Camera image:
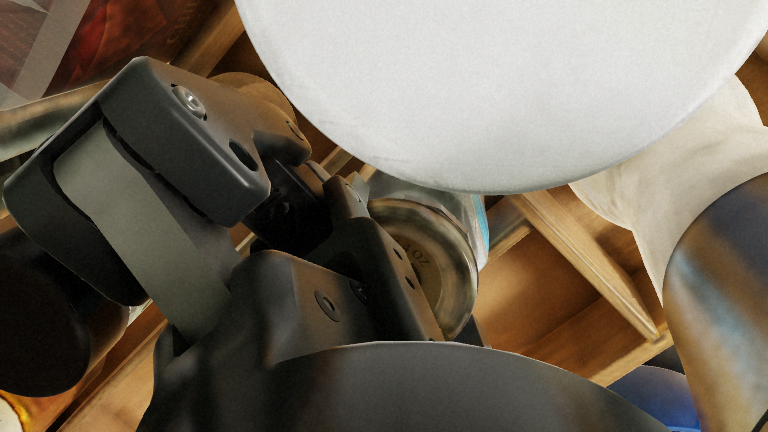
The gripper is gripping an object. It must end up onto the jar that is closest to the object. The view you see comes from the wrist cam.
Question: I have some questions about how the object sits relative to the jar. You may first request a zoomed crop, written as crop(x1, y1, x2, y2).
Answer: crop(200, 90, 490, 380)
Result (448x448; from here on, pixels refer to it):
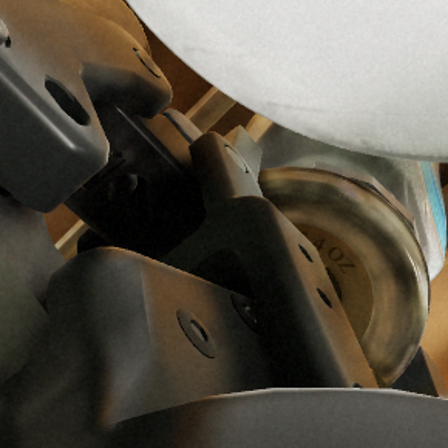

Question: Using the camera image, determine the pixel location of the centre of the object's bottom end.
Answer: [298, 290]

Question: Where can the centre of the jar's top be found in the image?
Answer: [314, 270]

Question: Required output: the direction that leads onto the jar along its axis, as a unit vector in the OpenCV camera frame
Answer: [0.15, -0.38, 0.91]

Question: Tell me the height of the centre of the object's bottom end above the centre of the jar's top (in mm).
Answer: 8.9 mm

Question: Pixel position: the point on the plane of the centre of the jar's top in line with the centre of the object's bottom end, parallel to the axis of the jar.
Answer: [304, 269]

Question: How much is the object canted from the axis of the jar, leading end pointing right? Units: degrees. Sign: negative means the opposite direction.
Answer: 0

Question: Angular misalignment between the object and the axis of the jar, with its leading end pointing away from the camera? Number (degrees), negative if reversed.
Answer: +4

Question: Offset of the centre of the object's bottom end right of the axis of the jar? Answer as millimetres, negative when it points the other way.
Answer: -2.1

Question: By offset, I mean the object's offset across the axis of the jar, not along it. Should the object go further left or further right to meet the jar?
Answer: right
